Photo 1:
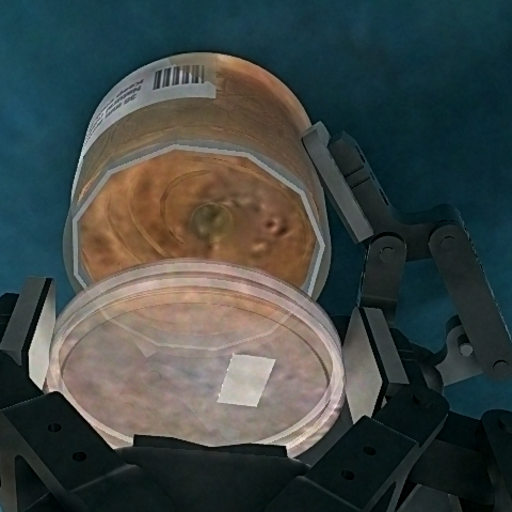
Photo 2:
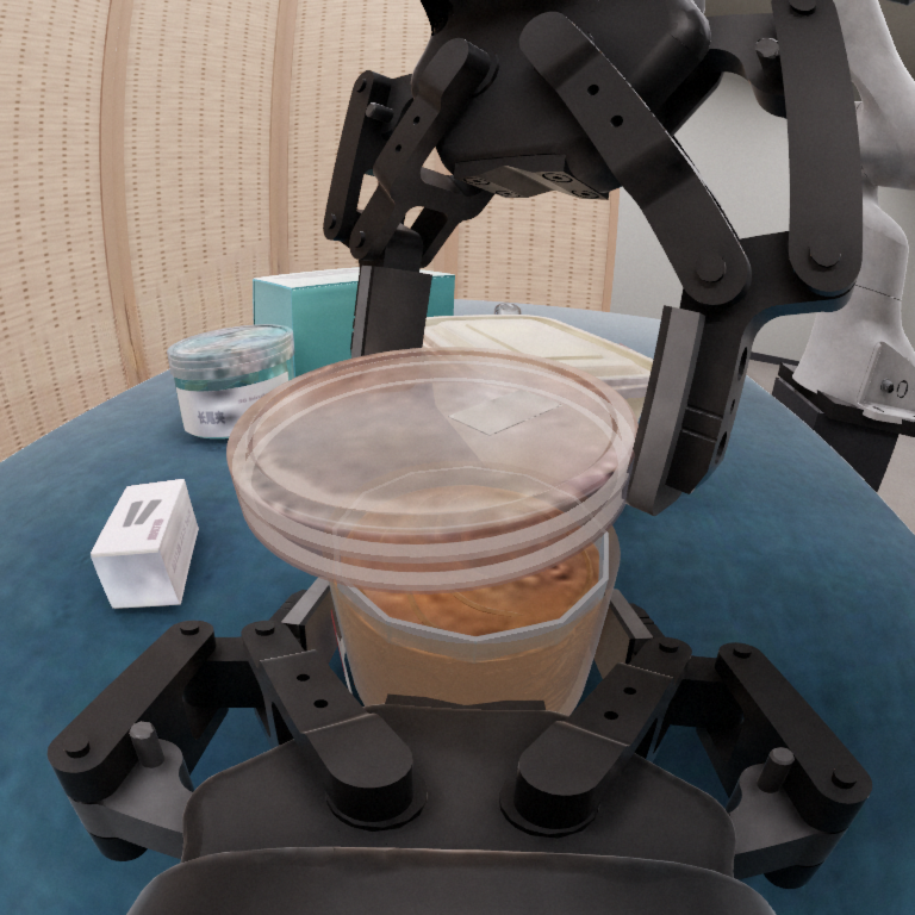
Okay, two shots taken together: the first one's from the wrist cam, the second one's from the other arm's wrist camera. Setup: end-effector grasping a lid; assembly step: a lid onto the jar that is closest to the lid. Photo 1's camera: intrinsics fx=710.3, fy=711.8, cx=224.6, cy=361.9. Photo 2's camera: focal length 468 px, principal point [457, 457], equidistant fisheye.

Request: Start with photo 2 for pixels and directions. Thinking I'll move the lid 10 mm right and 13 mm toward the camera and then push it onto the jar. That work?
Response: No. That move goes the wrong way. Tilt the lid's tail end 3° right and 3° away from the camera, pivoting on its leading end. Move the lid 10 mm right and 13 mm away from the camera. Then slide it straight on.
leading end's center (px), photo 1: [196, 369]
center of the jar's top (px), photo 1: [197, 260]
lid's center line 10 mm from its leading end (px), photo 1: [195, 395]
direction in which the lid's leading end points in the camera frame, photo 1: [0.00, -0.76, 0.66]
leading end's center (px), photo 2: [433, 451]
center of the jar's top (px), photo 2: [471, 532]
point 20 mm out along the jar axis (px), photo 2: [474, 470]
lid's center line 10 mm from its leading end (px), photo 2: [431, 409]
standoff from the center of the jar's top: 31 mm
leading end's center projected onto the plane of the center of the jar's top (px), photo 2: [433, 560]
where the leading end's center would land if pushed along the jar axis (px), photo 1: [198, 300]
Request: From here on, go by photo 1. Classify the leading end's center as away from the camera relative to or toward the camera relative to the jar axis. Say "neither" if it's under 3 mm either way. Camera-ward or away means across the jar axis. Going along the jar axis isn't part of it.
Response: away
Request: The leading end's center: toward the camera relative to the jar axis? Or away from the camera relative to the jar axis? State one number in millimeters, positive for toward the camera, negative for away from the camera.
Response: -16
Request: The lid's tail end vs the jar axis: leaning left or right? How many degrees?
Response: 1° left
